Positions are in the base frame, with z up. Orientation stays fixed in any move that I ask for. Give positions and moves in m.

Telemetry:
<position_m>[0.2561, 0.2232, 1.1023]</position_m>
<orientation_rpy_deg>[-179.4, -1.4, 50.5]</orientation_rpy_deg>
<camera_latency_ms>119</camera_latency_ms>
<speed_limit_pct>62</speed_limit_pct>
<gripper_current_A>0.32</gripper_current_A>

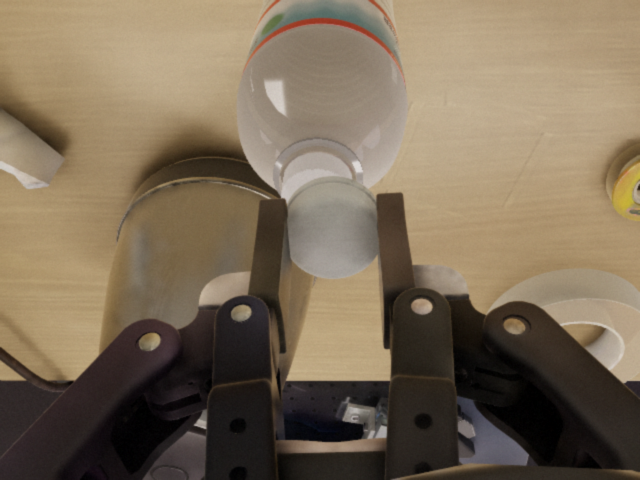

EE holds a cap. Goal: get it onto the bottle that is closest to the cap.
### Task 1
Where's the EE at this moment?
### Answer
[0.2561, 0.2232, 1.1023]
